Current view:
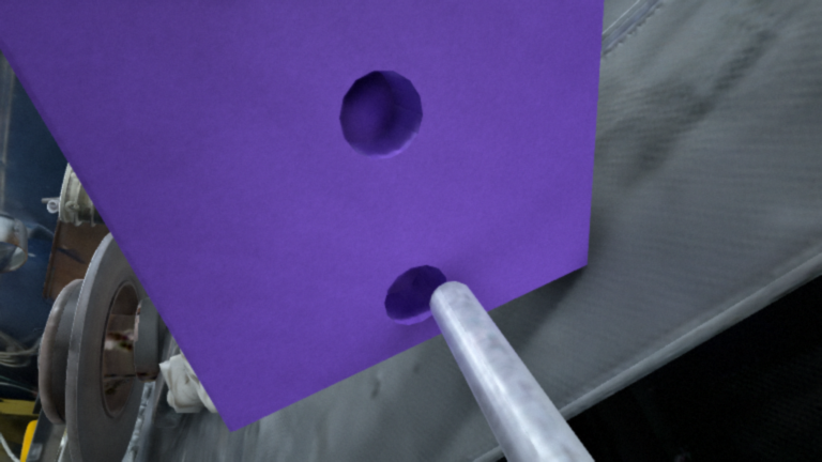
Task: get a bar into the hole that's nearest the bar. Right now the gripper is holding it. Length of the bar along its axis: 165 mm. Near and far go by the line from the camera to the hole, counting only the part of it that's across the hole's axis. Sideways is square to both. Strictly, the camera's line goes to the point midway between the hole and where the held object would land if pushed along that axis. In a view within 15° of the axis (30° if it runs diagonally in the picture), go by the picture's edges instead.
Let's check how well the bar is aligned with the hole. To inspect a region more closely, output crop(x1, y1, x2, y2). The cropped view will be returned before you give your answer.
crop(300, 110, 630, 440)
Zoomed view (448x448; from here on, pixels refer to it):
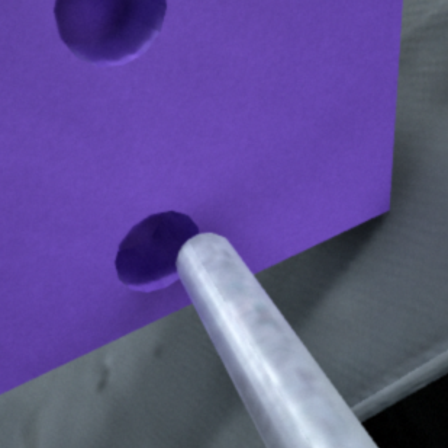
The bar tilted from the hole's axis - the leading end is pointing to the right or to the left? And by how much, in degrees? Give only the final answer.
right, 8°
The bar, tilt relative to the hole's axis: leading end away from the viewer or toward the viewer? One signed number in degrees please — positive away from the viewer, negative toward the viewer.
9
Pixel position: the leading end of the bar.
(202, 255)
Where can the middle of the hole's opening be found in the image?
(159, 252)
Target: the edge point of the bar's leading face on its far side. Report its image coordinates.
(217, 274)
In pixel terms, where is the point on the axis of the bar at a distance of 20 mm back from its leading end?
(253, 342)
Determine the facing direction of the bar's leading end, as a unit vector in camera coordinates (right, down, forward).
[-0.23, -0.38, 0.89]
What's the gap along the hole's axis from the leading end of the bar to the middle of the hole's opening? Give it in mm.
6.0 mm
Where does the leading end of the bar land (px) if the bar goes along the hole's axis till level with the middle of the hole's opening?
(183, 235)
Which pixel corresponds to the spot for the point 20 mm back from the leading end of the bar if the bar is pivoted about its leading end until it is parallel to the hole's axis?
(283, 340)
